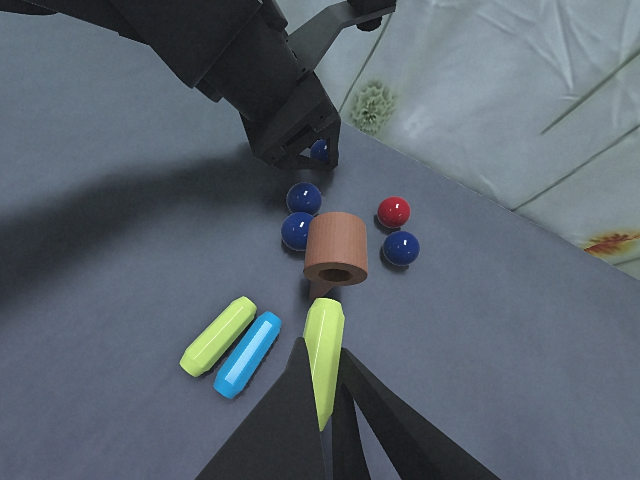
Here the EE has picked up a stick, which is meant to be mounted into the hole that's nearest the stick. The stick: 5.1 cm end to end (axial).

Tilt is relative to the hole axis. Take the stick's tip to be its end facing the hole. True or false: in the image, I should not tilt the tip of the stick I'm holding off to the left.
False
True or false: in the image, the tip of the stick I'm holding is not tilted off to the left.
True
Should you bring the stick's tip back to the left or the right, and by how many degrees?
The left, 7°
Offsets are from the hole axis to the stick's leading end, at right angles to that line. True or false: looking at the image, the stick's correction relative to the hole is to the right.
True
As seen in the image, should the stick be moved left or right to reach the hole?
Right
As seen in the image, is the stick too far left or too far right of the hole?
Too far left
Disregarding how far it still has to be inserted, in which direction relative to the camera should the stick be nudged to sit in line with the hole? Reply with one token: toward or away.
away
